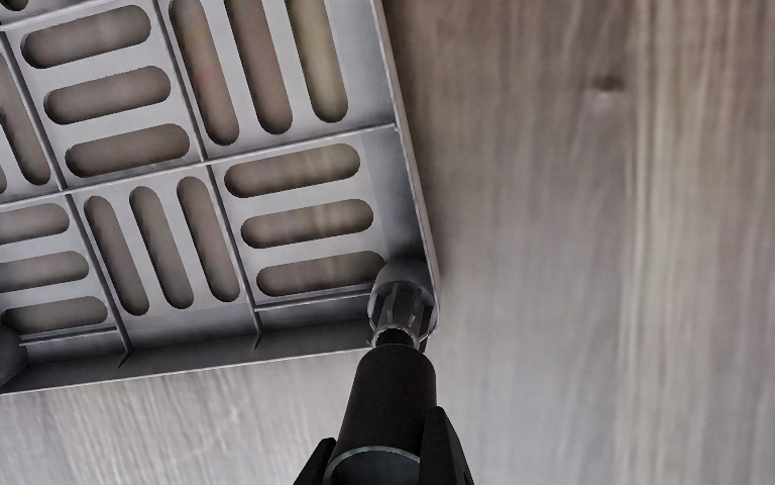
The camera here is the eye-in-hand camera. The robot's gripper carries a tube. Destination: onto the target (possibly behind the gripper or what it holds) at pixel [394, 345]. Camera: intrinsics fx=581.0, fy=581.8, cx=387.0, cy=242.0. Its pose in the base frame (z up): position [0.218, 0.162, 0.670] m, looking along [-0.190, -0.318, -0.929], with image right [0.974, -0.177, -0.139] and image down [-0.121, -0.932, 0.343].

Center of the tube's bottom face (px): (396, 372)
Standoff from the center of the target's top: 8 mm
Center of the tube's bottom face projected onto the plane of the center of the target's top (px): (399, 357)
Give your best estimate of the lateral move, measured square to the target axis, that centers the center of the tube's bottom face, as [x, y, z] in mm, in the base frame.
[-0.9, 4.3, 0.0]
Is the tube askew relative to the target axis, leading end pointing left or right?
Left
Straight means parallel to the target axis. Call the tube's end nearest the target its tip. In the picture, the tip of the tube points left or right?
left
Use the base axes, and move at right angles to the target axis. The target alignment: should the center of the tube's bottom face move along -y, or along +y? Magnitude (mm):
4 mm +y
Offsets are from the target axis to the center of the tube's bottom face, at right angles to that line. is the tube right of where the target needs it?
yes
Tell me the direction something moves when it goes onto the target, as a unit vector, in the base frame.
[0.00, 0.00, -1.00]
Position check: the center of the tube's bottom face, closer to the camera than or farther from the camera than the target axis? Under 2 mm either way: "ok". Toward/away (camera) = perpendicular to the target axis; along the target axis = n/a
Farther
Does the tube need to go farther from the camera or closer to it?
Closer to the camera, by 4 mm.
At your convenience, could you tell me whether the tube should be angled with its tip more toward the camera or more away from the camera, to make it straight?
Away
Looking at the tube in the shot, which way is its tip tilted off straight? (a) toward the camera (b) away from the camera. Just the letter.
a
